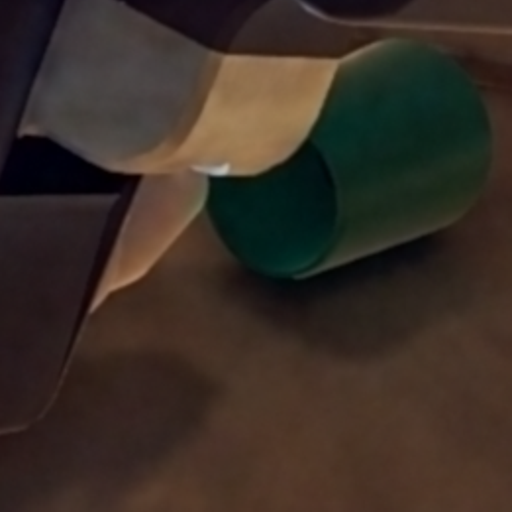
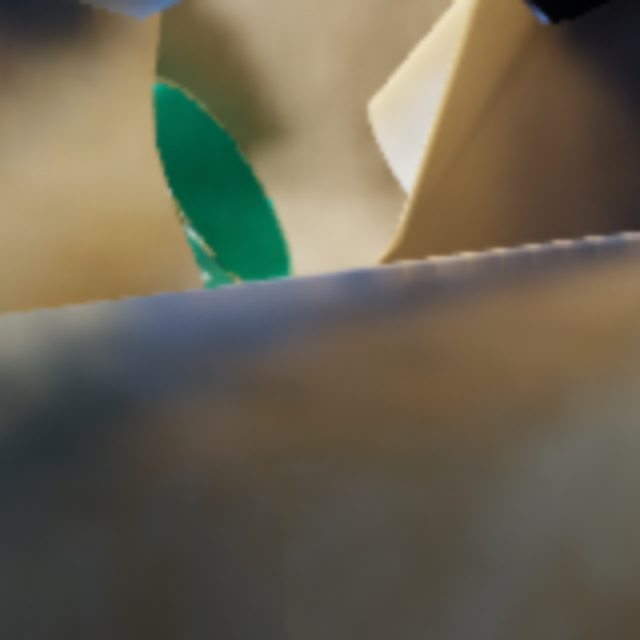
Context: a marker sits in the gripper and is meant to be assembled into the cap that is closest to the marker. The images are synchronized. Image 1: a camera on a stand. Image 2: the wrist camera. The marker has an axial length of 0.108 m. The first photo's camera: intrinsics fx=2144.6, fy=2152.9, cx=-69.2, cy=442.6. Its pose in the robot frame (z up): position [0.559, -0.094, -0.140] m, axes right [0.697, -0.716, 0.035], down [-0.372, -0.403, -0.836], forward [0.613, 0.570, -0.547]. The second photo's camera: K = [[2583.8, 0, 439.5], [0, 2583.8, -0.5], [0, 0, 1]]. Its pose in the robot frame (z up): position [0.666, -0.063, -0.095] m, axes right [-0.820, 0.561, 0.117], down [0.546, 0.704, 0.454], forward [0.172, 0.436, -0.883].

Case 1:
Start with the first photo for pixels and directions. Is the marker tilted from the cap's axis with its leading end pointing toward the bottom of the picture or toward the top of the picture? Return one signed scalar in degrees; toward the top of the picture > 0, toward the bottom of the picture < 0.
-0.8
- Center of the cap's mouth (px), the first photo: (270, 195)
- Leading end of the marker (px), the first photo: (172, 176)
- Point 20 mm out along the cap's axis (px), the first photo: (131, 254)
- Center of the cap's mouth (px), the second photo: (217, 188)
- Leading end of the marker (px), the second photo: (408, 160)
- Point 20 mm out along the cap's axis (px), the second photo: (496, 13)
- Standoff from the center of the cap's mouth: 11.4 mm
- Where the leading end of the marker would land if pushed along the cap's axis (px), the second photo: (248, 259)
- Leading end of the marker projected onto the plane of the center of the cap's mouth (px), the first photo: (249, 145)
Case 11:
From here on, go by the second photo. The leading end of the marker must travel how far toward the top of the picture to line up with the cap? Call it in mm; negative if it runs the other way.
4.5
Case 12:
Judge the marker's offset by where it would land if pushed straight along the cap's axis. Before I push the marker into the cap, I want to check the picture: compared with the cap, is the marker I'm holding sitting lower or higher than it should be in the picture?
lower
